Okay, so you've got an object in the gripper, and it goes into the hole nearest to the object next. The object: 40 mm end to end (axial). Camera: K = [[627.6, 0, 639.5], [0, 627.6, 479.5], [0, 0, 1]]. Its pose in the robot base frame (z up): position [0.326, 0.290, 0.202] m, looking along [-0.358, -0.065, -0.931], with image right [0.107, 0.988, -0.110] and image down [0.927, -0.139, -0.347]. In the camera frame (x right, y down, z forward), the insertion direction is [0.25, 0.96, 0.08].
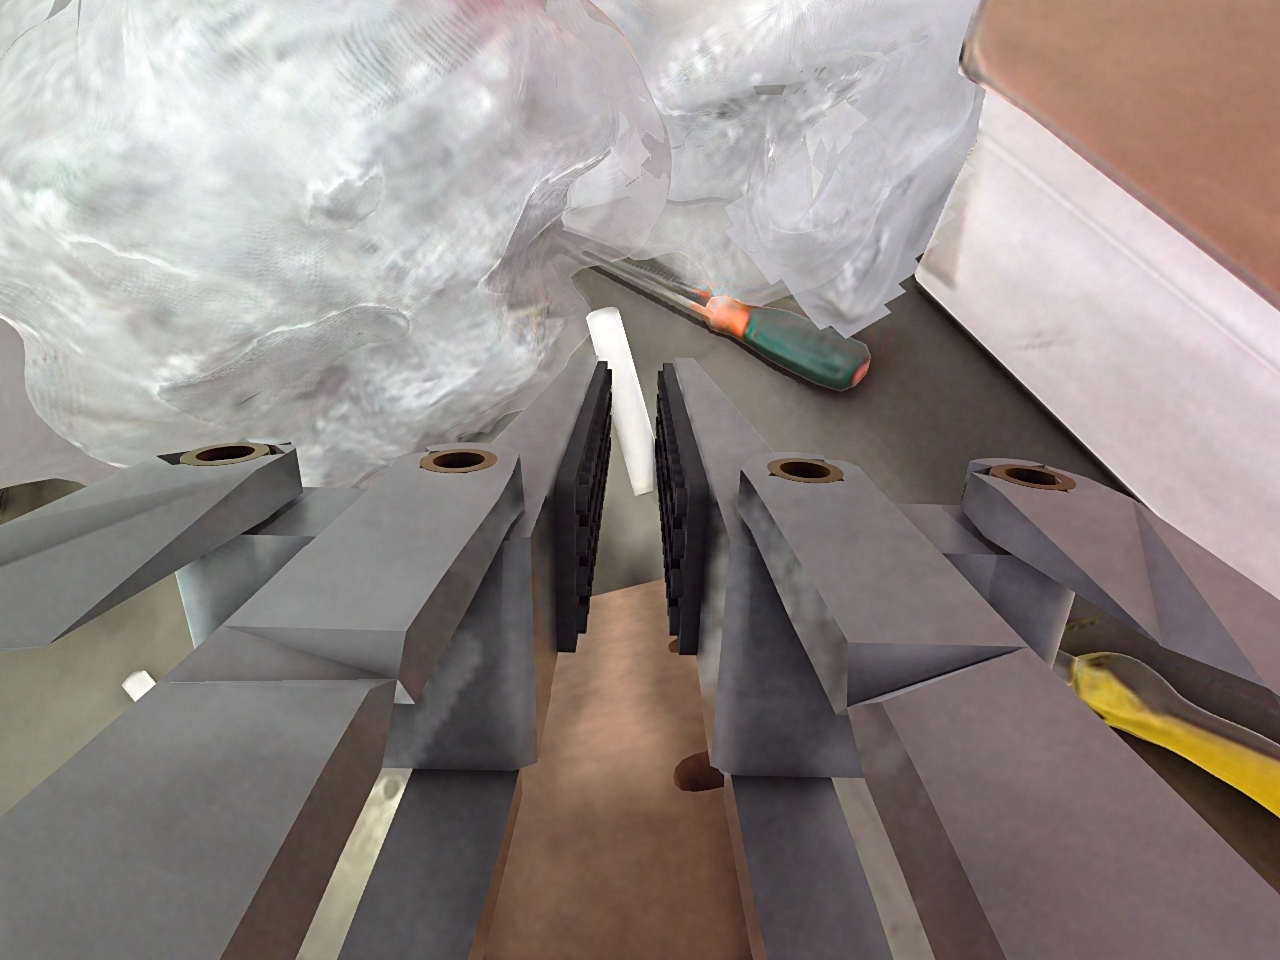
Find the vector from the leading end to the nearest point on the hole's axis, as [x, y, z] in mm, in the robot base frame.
[-1.7, -0.1, -3.4]
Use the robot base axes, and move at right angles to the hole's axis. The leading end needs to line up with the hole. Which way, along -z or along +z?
-z
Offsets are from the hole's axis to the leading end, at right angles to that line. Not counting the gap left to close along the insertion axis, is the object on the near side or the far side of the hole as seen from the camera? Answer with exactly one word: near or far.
near
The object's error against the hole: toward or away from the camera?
Toward
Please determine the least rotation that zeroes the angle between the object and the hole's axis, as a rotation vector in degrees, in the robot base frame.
[-1, 8, -1]
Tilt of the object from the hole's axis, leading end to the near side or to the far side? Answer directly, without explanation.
near side
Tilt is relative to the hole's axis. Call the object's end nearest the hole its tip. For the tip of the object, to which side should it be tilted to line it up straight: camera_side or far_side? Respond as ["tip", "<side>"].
["tip", "far_side"]
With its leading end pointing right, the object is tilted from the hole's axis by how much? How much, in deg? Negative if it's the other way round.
0.7
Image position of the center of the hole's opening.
(690,642)
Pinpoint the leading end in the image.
(651,492)
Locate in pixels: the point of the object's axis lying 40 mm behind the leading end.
(602,314)
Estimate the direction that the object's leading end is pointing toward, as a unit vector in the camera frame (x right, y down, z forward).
[0.26, 0.96, -0.05]
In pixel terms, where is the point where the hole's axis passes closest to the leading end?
(651,490)
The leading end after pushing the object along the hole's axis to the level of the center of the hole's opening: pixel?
(691,648)
